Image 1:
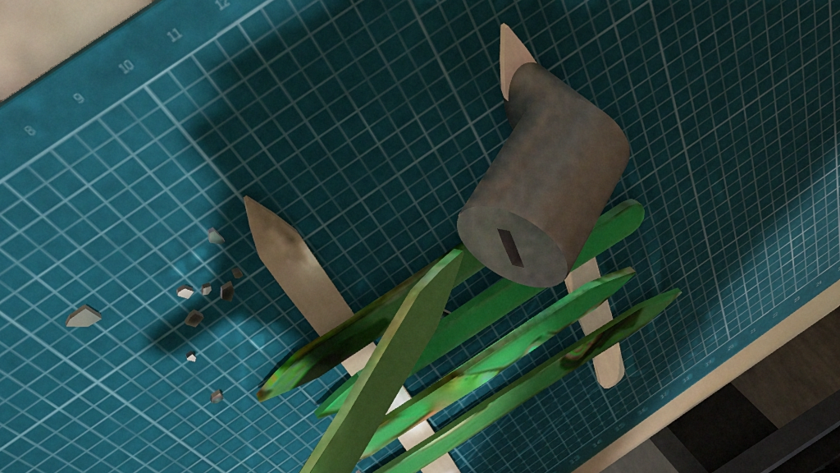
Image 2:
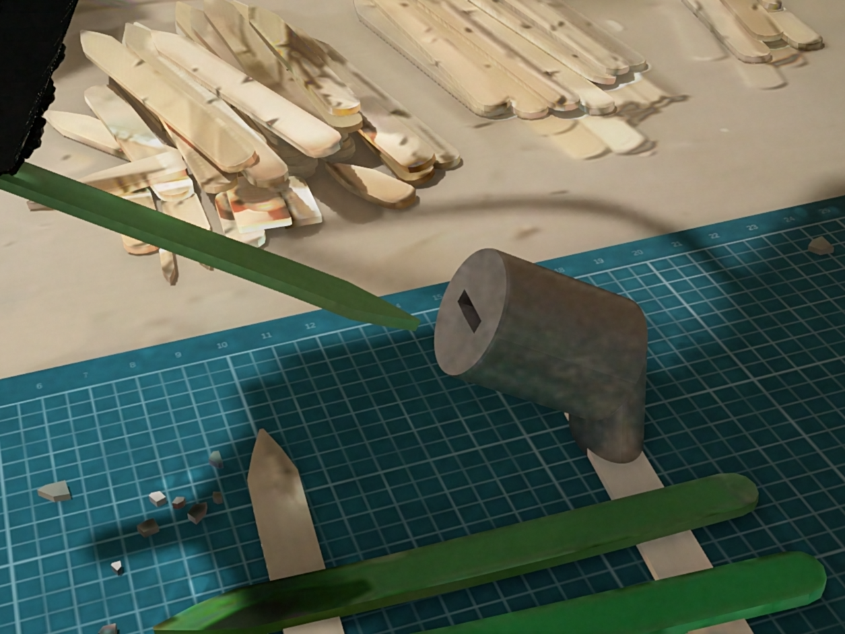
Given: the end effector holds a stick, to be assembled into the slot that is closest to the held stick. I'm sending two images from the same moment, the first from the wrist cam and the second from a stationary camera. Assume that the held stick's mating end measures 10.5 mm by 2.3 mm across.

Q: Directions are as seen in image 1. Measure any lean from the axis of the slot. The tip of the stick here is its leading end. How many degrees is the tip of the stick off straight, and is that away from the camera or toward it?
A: 2°, away from the camera

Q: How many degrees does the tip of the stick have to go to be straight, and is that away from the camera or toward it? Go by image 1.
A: 2°, toward the camera

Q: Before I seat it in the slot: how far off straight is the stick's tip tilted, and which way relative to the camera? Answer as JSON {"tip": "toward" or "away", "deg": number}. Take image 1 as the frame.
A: {"tip": "away", "deg": 2}

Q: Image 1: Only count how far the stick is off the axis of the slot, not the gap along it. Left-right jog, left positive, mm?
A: -8.2 mm

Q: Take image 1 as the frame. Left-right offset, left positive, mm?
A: 8.2 mm

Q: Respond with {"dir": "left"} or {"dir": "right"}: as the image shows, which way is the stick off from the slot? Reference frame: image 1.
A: {"dir": "left"}
